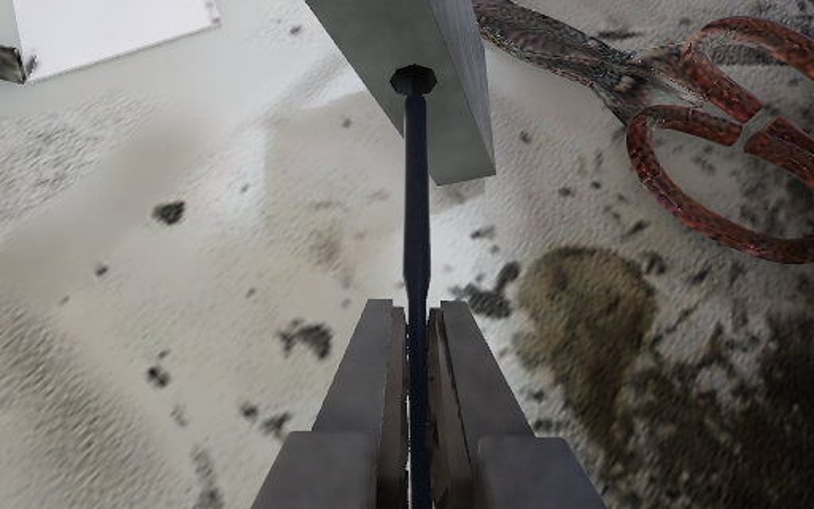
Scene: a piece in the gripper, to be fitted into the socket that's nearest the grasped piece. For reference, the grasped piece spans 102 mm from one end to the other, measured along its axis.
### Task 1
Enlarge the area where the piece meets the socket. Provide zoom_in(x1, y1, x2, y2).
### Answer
zoom_in(320, 0, 550, 230)
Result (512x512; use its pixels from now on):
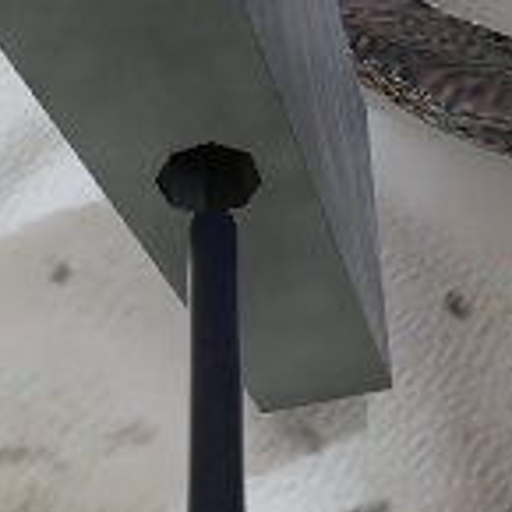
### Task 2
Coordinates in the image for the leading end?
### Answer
[213, 227]
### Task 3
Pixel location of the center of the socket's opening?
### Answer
[209, 181]
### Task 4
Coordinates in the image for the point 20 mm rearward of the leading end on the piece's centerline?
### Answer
[215, 368]
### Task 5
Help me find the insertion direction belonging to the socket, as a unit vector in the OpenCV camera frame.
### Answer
[-0.02, -0.96, 0.29]
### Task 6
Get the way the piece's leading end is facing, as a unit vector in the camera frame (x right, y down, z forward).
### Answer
[0.00, -0.85, 0.52]
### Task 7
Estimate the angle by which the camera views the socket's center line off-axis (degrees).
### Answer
50°
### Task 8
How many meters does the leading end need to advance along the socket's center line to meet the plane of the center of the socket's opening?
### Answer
0.0055 m
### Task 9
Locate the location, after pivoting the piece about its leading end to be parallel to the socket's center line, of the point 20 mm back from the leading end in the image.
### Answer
[218, 398]
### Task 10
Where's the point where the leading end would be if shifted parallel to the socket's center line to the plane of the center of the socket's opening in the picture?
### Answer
[211, 184]
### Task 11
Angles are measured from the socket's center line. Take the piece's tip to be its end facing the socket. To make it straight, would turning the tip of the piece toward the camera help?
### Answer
Yes
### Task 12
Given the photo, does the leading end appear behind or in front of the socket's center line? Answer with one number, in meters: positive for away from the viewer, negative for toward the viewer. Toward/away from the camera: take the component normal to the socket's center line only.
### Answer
0.0005
